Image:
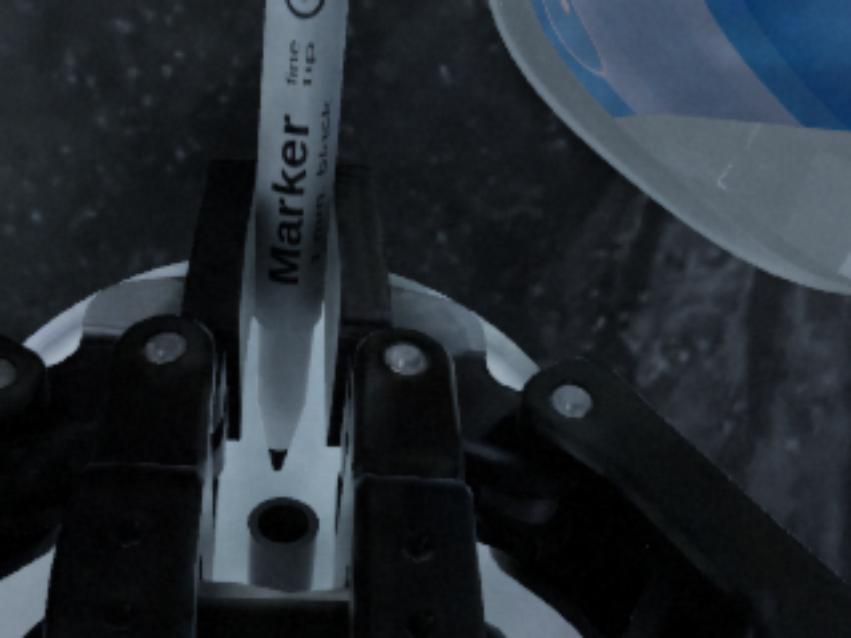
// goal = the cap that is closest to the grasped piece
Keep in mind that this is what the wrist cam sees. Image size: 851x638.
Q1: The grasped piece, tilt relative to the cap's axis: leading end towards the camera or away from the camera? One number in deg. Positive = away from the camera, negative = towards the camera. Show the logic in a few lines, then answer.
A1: Leading end at (276, 470)
50 mm back along its center line: (292, 229)
If it were straight, that would be at (287, 229)
The difference has a component of 0.0 px towards the camera
At about 3.84 px/mm, that's 0.0 / 3.84 = 0.0 mm
Its back end leans asin(0.0 / 50) = 0° that way
So: 0
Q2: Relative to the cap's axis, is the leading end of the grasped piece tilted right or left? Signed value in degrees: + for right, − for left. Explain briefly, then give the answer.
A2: Leading end at (276, 470)
50 mm back along its center line: (292, 229)
If it were straight, that would be at (287, 229)
The difference has a component of 4.8 px right
At about 6.88 px/mm, that's 4.8 / 6.88 = 0.7 mm
Its back end leans asin(0.7 / 50) = 1° that way, so its leading end points left
So: -1
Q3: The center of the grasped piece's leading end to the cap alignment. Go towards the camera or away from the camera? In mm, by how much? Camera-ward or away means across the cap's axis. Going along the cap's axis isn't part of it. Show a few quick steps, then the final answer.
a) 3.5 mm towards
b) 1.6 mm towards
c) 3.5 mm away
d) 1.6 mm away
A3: Leading end at (276, 470), cap at (283, 523)
Gap along the axis ≈ 12.0 mm
Pushed straight in, it lands at (274, 516)
Its miss has a component of 6.6 px away from the camera
Scale that way ≈ 4.16 px/mm
Offset = 6.6 / 4.16 = 1.6 mm
So: b
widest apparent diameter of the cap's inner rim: 52 px
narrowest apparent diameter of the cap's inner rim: 39 px
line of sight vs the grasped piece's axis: 44 degrees
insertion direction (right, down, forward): [-0.07, 0.75, 0.65]
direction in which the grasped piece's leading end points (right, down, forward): [-0.08, 0.75, 0.65]
